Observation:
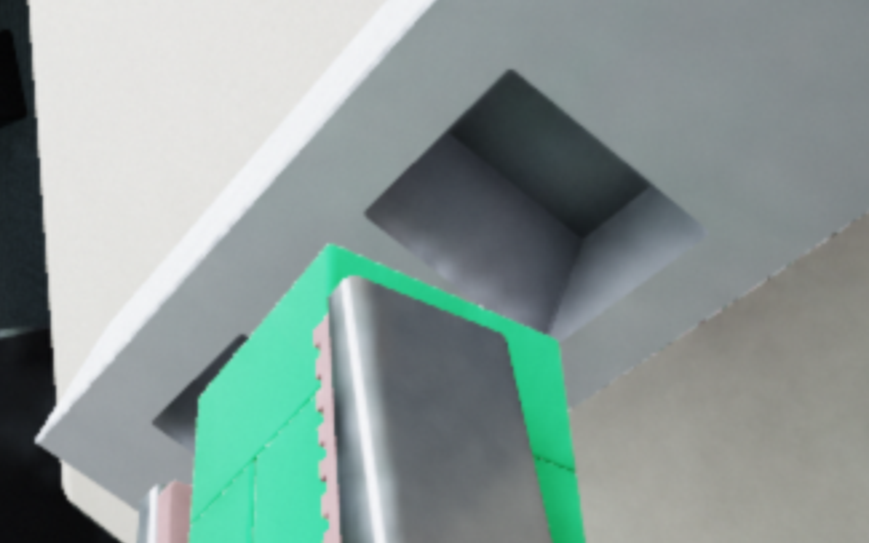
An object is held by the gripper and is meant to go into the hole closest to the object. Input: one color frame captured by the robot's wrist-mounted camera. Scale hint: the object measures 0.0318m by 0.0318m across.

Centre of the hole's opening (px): [528, 223]
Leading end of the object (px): [374, 370]
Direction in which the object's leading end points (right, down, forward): [0.00, -0.79, 0.62]
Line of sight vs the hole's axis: 40 deg
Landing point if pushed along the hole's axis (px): [440, 221]
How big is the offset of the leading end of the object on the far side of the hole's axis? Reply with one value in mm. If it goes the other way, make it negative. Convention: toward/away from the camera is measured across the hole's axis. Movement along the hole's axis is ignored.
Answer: 5.5
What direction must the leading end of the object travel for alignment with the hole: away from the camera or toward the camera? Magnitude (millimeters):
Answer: Toward, 5.5 mm
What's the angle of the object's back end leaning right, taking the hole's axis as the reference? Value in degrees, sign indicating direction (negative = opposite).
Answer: 19
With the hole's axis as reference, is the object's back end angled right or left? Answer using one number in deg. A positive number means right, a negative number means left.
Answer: 19
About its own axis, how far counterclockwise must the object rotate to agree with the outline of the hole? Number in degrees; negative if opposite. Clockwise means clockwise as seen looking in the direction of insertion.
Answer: -2
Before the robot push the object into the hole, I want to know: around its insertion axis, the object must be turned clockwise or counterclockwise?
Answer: Clockwise
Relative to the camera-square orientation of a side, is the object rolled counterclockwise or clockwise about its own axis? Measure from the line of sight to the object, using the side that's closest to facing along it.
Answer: Clockwise
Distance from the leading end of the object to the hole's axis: 12.1 mm
